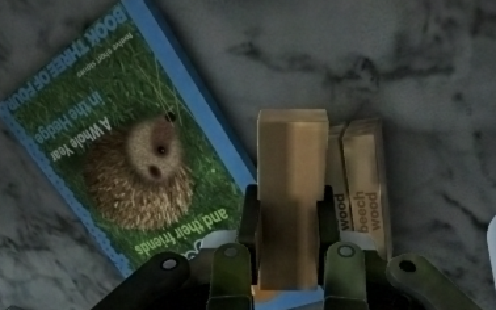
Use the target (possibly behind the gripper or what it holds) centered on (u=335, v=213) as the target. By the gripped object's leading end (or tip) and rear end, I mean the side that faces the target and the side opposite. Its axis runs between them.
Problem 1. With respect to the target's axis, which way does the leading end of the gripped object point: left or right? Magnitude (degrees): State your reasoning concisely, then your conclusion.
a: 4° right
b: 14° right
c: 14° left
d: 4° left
Leading end at (290, 196)
10 mm back along its center line: (290, 208)
If it were straight, that would be at (283, 208)
The difference has a component of 6.1 px right
At about 2.51 px/mm, that's 6.1 / 2.51 = 2.4 mm
Its rear end leans asin(2.4 / 10) = 14° that way, so its leading end points left
So: c
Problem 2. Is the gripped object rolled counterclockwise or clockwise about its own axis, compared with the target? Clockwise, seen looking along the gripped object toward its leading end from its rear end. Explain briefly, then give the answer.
Across its leading end, its midline runs from (260, 196) to (320, 197)
Matched to the target, that would run from (261, 202) to (319, 191)
So it's rolled about 13° clockwise
So: clockwise
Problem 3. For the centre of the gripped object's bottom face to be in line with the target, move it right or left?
right
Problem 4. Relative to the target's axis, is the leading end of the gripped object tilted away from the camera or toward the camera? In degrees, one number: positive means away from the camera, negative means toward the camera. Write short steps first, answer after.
Leading end at (290, 196)
10 mm back along its center line: (290, 208)
If it were straight, that would be at (283, 208)
The difference has a component of 1.8 px toward the camera
At about 2.12 px/mm, that's 1.8 / 2.12 = 0.8 mm
Its rear end leans asin(0.8 / 10) = 5° that way, so its leading end points away from the camera
So: 5
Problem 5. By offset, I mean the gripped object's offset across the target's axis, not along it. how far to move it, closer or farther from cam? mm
farther, 13.5 mm
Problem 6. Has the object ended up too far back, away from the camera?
No
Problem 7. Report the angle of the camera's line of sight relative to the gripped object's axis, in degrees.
28
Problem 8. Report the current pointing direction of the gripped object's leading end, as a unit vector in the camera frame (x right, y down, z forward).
[0.04, -0.47, 0.88]
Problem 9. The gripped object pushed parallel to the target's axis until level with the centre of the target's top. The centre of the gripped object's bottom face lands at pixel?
(304, 171)
